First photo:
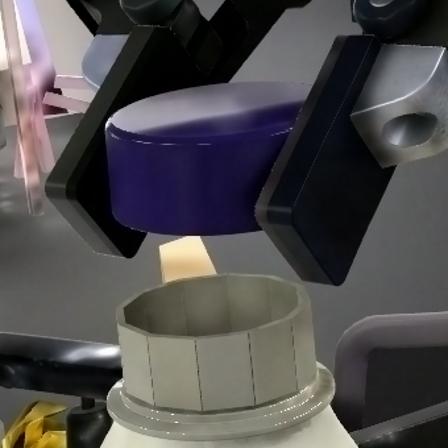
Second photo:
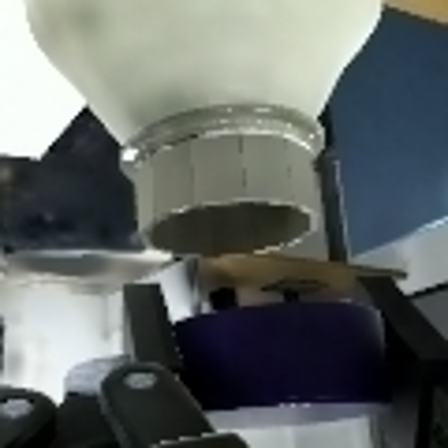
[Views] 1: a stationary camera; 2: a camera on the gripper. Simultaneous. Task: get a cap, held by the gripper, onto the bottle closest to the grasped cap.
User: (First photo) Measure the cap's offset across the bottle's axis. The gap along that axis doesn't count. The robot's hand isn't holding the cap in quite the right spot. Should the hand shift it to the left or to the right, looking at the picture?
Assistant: It should shift it to the left.
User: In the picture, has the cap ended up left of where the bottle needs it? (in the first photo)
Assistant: No
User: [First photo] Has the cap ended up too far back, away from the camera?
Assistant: No
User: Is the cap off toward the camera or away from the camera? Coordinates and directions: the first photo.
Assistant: toward the camera
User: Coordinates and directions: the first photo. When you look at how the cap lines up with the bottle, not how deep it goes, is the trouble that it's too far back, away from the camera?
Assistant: No
